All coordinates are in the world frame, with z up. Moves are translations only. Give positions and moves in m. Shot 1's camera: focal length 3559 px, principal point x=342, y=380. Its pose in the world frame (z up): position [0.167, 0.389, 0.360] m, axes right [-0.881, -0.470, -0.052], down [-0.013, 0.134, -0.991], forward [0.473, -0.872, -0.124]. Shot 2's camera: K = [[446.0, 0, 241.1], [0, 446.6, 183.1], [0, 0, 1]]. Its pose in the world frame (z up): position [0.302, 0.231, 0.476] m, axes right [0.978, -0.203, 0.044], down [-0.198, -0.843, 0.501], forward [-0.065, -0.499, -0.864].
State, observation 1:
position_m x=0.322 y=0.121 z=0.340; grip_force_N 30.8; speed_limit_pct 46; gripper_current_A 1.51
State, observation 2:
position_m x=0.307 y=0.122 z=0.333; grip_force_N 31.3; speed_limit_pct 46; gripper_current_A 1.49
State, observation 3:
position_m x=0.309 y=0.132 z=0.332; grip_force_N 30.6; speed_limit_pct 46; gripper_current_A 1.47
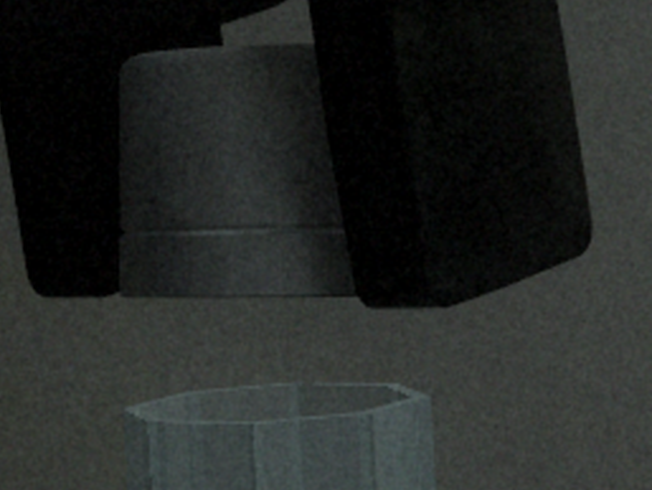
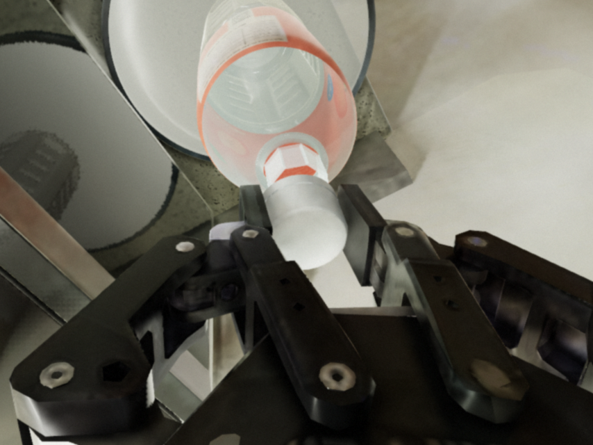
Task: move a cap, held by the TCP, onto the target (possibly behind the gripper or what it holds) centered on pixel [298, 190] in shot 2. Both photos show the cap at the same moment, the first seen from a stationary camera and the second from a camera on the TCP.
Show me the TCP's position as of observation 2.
x=0.307 y=0.122 z=0.333

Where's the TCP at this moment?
x=0.309 y=0.132 z=0.332

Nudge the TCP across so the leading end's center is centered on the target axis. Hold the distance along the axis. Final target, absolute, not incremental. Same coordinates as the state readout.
x=0.311 y=0.134 z=0.332

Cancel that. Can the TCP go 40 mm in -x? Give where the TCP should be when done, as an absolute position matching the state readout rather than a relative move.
x=0.269 y=0.132 z=0.332
